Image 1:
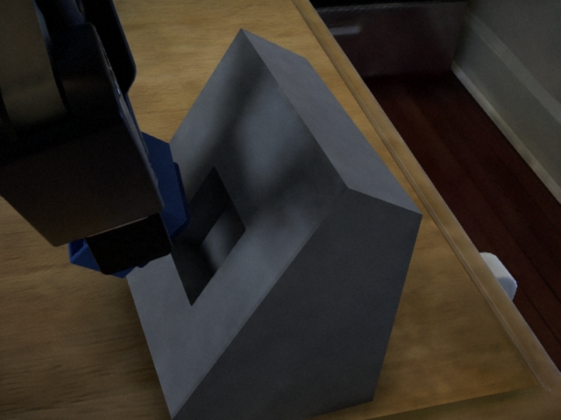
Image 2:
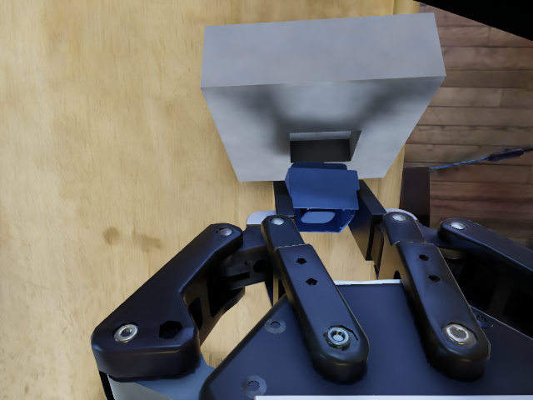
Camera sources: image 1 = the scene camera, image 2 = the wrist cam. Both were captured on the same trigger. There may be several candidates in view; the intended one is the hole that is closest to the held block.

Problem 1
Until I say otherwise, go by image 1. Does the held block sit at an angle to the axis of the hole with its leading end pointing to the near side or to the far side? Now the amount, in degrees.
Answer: 5° to the far side

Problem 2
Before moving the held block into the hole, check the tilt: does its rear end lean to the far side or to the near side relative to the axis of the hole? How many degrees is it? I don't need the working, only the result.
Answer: 5° to the near side

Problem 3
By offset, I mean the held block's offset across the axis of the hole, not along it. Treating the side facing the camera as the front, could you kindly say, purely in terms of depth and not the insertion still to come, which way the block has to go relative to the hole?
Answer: Toward the front

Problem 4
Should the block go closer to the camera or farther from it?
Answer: Closer

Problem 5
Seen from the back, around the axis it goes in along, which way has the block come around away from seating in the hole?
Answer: Clockwise
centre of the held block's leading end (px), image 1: (158,215)
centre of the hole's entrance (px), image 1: (202,234)
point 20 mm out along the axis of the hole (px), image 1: (148,219)
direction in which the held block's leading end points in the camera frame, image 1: [0.70, 0.29, 0.65]
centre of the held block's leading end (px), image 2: (313,176)
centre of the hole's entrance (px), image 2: (322,148)
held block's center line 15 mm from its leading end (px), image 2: (316,204)
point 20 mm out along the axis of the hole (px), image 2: (324,185)
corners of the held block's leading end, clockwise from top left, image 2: (292,161), (348,163), (332,189), (283,187)
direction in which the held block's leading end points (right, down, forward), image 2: [-0.02, -0.91, 0.42]
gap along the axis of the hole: 1.47 cm
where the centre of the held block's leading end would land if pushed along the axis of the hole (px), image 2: (312,149)
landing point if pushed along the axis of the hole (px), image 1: (197,226)
